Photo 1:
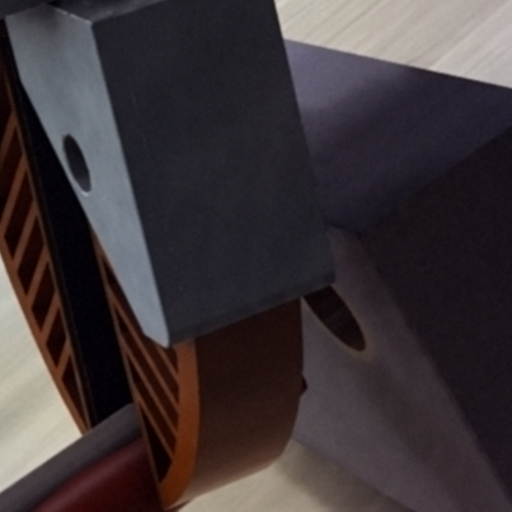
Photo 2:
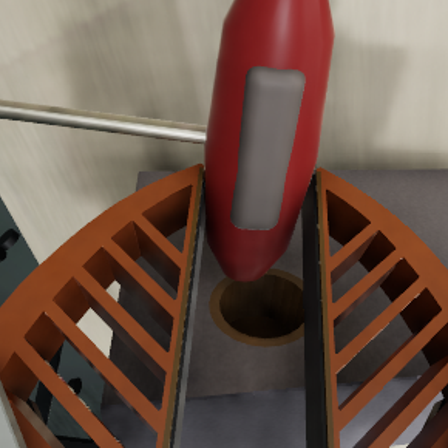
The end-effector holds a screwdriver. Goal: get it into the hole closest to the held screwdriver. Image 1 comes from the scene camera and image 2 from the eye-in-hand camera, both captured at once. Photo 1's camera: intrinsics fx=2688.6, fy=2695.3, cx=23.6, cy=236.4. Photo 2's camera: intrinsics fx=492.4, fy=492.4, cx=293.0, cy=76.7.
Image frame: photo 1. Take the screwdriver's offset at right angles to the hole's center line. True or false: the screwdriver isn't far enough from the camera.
True
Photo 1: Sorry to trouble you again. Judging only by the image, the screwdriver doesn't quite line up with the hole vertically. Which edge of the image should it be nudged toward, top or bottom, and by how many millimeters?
Top, 5.1 mm
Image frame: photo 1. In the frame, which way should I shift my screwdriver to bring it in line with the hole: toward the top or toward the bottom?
top
